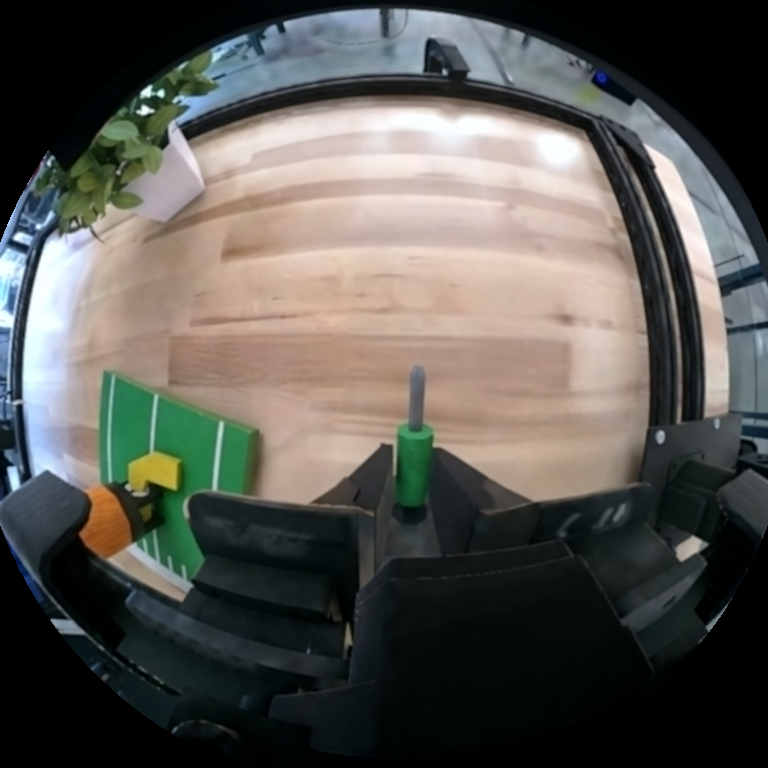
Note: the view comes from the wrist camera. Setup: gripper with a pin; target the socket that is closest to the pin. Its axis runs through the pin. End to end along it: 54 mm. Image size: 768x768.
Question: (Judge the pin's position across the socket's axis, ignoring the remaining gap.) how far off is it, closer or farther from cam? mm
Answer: farther, 3 mm
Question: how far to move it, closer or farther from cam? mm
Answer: closer, 3 mm
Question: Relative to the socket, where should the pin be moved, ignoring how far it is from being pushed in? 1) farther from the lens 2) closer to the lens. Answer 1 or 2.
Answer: 2
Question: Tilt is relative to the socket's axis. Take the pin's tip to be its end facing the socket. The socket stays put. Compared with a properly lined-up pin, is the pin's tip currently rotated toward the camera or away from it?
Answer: The tip is rotated 7° toward the camera.
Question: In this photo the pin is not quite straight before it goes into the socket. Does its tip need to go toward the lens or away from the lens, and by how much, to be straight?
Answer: Away from the lens, 7°
